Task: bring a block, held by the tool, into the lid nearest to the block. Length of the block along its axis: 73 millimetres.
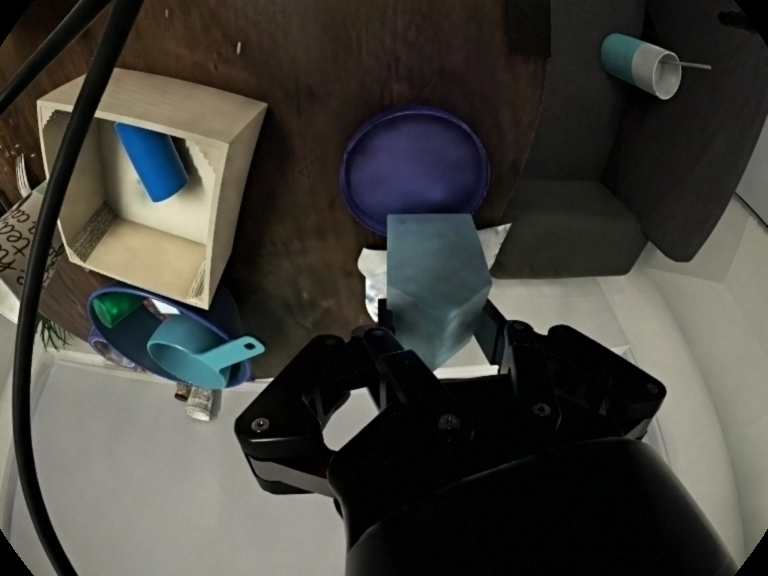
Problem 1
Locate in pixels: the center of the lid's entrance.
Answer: [416, 183]
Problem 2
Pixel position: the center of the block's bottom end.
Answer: [426, 245]
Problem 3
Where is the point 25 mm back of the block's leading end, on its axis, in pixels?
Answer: [431, 275]
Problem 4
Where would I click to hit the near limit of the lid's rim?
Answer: [401, 115]
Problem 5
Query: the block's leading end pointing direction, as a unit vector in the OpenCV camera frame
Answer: [-0.03, -0.76, 0.65]
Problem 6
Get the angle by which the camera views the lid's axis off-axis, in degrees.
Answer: 31
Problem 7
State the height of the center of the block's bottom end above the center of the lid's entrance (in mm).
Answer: 24.4
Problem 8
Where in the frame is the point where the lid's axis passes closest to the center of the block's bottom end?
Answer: [421, 205]
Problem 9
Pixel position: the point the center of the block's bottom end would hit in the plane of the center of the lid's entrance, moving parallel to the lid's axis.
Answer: [421, 222]
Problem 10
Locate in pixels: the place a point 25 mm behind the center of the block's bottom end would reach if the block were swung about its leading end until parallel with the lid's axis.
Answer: [431, 275]
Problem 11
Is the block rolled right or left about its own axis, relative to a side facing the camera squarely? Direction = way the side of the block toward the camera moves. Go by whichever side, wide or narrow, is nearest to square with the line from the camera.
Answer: Right
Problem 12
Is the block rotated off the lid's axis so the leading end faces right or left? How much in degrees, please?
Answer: 0°
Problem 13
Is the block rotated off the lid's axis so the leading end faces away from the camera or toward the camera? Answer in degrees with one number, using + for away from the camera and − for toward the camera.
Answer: 0
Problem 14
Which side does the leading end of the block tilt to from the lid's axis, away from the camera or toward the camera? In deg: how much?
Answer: 0°
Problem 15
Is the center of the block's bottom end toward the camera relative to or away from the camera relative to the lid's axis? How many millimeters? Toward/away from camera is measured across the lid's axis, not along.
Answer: 30.8 mm away
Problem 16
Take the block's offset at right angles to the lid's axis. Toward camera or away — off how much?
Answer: 30.8 mm away from the camera.
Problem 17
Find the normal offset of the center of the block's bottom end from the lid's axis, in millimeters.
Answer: 30.8
